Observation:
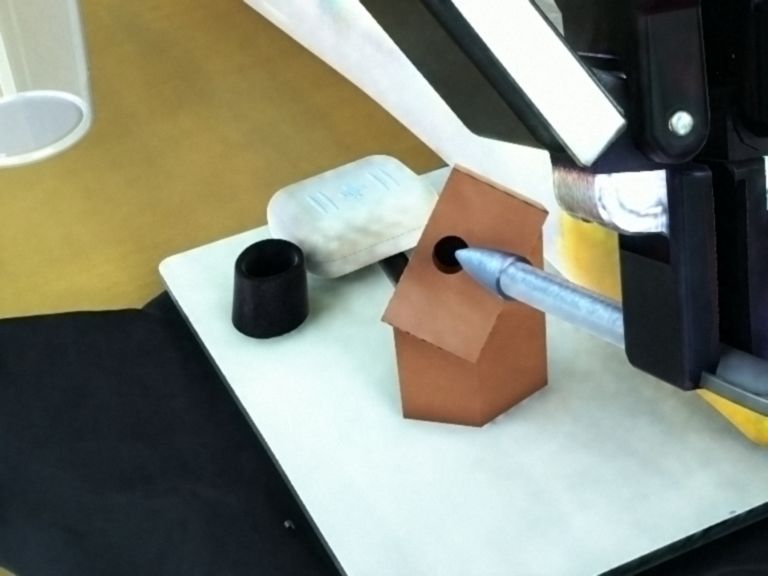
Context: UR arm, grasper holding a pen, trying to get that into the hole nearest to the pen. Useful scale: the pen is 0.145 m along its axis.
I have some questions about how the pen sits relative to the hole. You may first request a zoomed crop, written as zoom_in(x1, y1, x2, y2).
zoom_in(380, 190, 520, 330)
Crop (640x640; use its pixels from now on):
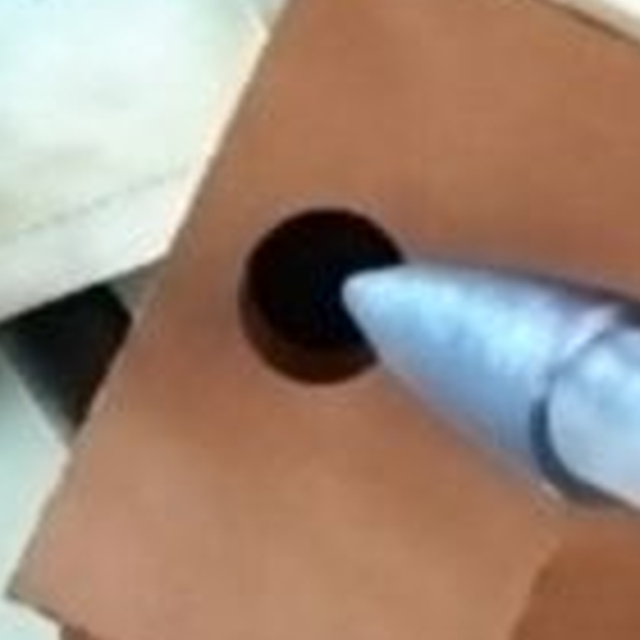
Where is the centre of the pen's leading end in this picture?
(359, 292)
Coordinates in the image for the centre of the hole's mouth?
(324, 297)
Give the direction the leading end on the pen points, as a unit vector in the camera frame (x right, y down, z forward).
[-0.37, -0.20, 0.91]
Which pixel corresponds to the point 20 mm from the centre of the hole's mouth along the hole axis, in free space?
(317, 335)
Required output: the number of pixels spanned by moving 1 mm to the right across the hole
19.3
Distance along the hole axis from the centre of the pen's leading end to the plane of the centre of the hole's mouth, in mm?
Hard to tell when looking along the axis: probably 0 to 26 mm. A side view would help.
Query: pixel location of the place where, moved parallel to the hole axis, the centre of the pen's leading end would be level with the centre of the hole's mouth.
(359, 288)
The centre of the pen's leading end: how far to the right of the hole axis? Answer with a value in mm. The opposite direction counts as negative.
+1.8
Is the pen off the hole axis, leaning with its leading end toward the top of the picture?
Yes
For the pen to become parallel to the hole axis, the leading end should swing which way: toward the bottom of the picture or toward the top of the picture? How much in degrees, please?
5° down
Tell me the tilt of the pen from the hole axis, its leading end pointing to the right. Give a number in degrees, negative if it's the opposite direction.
-25
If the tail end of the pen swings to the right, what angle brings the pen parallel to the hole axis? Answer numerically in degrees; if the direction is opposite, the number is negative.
-25
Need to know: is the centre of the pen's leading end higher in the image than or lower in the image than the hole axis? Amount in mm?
0.4 mm higher
